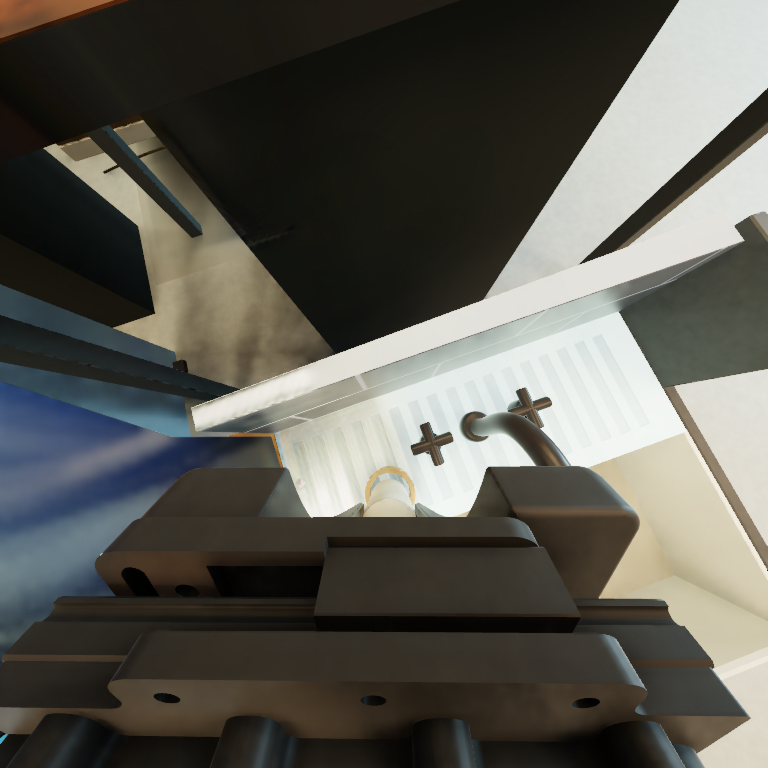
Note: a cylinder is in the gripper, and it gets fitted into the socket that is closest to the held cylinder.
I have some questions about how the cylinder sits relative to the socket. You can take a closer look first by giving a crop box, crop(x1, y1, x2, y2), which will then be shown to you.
crop(340, 450, 440, 550)
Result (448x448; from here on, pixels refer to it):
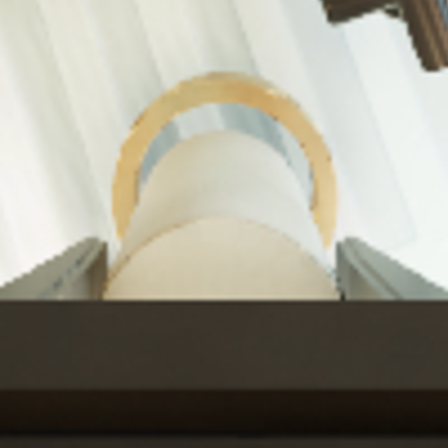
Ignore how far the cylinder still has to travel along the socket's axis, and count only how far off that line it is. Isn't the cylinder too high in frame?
No
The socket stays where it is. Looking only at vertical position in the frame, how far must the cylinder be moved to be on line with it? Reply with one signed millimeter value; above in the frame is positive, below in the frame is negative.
+2.9 mm
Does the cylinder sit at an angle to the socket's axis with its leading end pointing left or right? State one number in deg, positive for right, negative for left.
-1
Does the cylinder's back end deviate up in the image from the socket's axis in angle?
Yes
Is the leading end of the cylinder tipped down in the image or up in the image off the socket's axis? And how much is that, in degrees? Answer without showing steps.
3 deg down
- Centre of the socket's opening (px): [224, 198]
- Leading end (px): [222, 217]
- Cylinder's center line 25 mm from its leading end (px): [222, 245]
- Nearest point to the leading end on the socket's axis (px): [224, 200]
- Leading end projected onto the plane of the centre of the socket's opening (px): [222, 215]
